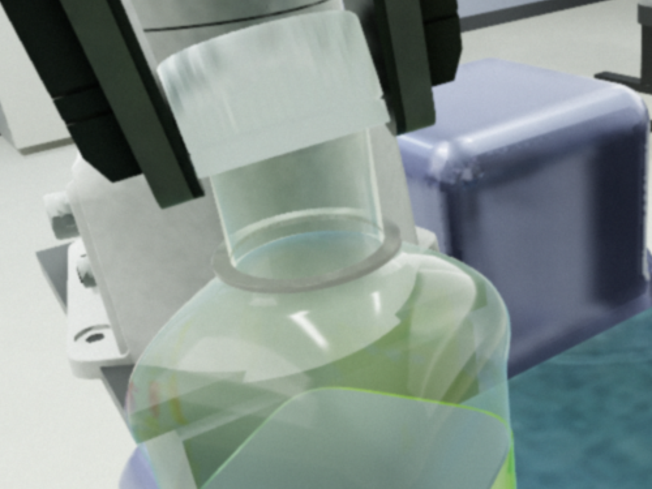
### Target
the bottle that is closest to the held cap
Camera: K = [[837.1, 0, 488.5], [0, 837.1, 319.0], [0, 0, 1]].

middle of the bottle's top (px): (307, 243)
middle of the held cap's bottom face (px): (295, 150)
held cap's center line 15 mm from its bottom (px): (263, 55)
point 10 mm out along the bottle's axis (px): (297, 187)
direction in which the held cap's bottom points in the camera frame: [0.28, 0.93, 0.25]
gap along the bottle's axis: 16.3 mm
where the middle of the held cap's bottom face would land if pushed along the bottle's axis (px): (312, 242)
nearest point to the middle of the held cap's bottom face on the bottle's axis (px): (289, 150)

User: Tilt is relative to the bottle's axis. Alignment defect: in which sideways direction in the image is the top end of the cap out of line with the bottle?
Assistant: Left

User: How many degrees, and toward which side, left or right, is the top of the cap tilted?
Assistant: 8.4 degrees, left

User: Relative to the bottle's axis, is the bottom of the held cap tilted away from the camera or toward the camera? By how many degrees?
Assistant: toward, 17.1°
